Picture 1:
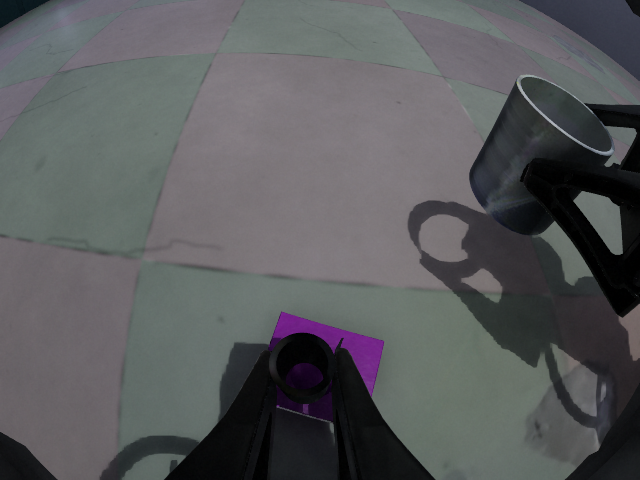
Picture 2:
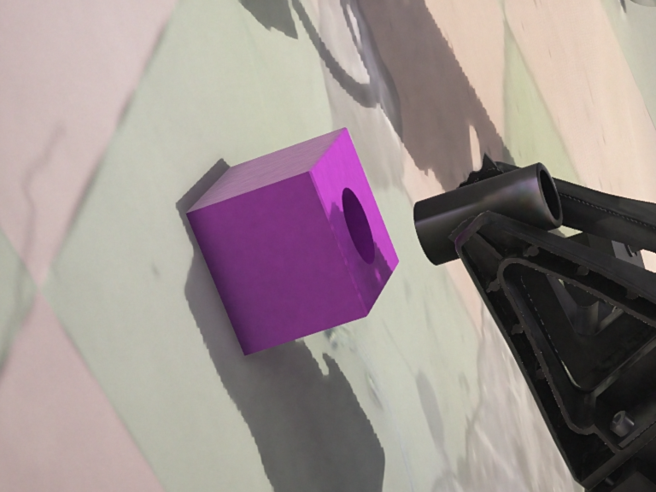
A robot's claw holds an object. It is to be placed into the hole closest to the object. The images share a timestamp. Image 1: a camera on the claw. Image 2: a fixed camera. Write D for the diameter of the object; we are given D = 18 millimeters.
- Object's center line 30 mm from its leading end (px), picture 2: (530, 200)
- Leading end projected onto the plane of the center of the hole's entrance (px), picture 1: (303, 385)
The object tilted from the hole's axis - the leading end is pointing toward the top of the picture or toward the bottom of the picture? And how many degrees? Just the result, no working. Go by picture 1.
Down, 1°
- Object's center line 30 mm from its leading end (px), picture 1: (302, 367)
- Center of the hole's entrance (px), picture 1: (315, 372)
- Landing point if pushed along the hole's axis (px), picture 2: (366, 253)
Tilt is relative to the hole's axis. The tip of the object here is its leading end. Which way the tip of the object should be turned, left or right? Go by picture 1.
It should be turned to the left.
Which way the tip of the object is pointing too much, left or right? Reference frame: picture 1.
It points too much to the right.
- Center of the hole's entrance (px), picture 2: (358, 226)
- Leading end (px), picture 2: (426, 233)
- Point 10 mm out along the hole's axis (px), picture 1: (316, 368)
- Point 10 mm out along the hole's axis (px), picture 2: (392, 214)
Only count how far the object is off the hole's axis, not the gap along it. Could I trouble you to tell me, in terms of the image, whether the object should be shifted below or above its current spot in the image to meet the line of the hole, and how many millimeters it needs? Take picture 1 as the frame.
Above, 6.1 mm
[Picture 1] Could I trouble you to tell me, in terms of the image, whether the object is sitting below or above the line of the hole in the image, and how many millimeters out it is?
Below, 6.1 mm
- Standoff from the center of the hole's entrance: 17.7 mm
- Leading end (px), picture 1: (304, 380)
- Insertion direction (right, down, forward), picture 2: [-0.91, 0.30, 0.28]
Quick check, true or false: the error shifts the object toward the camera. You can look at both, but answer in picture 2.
True
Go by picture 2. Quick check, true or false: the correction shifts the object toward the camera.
False
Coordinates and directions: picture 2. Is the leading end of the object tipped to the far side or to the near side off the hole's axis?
Far side
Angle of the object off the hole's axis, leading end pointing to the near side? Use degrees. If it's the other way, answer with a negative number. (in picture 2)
-3
